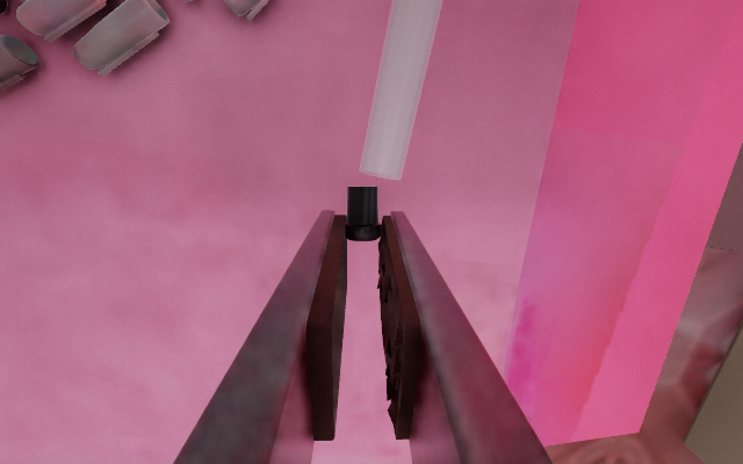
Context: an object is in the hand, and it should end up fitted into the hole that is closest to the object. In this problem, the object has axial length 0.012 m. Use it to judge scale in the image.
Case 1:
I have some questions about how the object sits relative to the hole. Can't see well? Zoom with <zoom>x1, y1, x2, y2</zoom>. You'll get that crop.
<zoom>300, 160, 430, 290</zoom>
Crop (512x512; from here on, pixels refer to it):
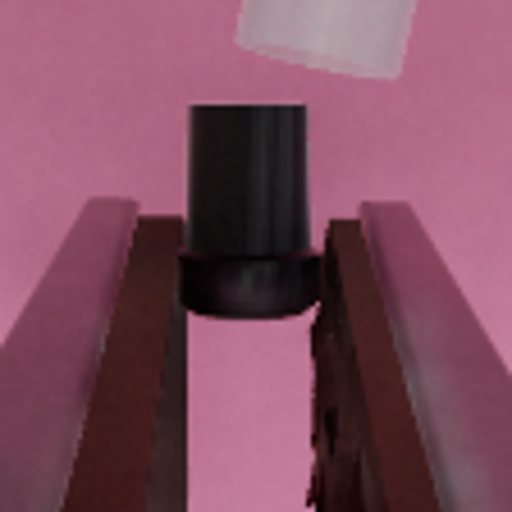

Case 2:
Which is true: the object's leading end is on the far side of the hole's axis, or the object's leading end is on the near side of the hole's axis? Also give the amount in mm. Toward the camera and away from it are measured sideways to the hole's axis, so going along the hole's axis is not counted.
Can't tell exactly from this view: somewhere between 7.0 mm to the near side and 5.0 mm to the far side. I'd look again from closer, or from another side.

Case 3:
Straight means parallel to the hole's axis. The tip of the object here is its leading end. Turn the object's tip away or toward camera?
toward

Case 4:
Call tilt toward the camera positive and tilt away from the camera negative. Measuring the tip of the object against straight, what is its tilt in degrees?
-8°

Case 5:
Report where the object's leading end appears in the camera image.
[248, 104]

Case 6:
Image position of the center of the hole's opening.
[316, 59]

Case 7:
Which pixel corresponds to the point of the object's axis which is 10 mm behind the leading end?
[249, 277]

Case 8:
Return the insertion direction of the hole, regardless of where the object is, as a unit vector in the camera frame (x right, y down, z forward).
[0.20, -0.94, -0.28]

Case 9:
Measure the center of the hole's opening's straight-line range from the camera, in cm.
6.9 cm

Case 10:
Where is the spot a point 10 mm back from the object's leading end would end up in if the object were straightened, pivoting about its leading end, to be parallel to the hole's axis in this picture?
[215, 268]

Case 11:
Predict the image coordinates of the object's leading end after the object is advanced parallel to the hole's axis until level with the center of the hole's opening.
[259, 48]
